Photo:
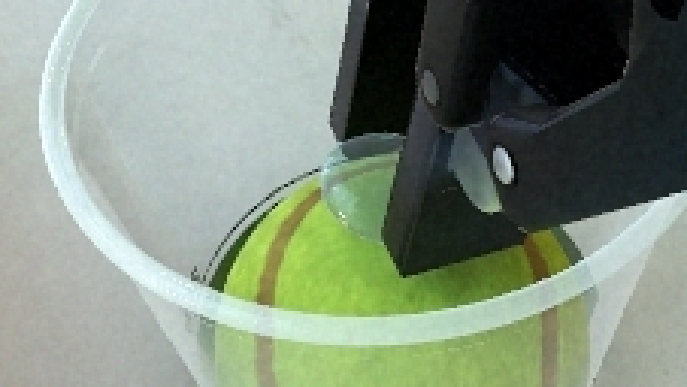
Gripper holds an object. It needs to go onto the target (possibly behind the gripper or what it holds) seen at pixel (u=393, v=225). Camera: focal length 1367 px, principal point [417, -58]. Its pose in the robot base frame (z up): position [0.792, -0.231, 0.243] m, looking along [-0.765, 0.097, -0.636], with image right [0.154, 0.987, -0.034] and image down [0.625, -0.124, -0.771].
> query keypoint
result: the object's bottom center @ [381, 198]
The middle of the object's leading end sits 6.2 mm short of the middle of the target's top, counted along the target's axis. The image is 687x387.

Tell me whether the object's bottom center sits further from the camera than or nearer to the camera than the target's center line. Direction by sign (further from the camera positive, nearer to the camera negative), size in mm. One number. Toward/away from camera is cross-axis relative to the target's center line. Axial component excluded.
0.4
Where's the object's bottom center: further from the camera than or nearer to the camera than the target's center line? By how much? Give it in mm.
Further, 0.4 mm
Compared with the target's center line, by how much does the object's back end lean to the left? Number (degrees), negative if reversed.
-17
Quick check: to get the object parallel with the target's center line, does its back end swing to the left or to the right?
Left
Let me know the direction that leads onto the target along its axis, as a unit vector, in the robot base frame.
[0.00, 0.00, -1.00]
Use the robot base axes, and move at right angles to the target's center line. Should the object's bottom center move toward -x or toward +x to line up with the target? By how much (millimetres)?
+x, 0.5 mm
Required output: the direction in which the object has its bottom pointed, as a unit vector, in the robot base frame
[-0.03, -0.28, -0.96]
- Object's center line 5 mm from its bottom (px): [389, 178]
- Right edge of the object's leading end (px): [443, 205]
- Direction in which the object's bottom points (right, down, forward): [-0.25, 0.75, 0.61]
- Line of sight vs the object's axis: 42°
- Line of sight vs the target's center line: 39°
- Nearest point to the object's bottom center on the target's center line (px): [392, 199]
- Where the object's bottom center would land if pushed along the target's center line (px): [383, 224]
